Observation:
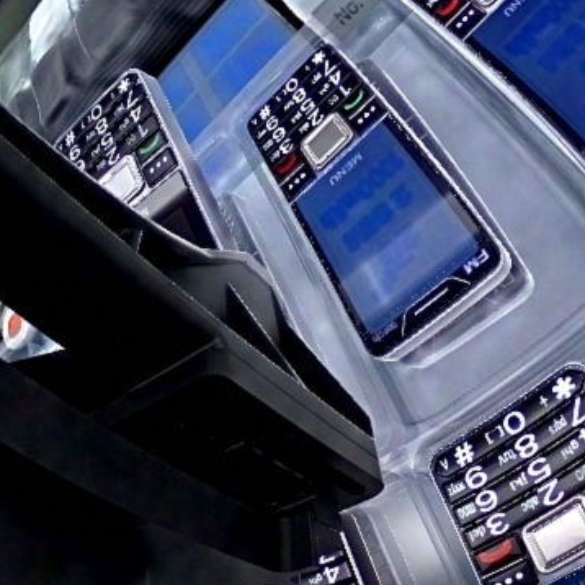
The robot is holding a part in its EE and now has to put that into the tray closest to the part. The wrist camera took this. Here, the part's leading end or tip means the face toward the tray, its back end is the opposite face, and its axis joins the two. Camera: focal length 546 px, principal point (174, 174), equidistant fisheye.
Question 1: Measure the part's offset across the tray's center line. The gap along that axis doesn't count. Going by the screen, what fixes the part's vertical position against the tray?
Bring it lower
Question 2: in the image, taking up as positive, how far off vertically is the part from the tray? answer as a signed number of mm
+22 mm
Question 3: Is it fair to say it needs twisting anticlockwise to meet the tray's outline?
Yes
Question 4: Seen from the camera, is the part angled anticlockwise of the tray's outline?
No
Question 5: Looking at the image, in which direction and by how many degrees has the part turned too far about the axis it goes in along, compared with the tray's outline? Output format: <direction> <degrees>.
clockwise 4
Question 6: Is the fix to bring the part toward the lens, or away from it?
Toward the lens, 6 mm.
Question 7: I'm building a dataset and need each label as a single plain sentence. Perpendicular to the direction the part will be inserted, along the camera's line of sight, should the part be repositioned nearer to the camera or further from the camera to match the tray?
It should be repositioned nearer to the camera.
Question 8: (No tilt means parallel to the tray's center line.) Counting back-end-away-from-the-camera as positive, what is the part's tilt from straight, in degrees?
-11 degrees
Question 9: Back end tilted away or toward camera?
toward
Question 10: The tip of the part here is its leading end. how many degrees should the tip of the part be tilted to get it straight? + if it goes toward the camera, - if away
+11°
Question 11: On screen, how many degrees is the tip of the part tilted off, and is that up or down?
5°, up
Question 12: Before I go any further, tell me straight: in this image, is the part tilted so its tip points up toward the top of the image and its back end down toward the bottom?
Yes
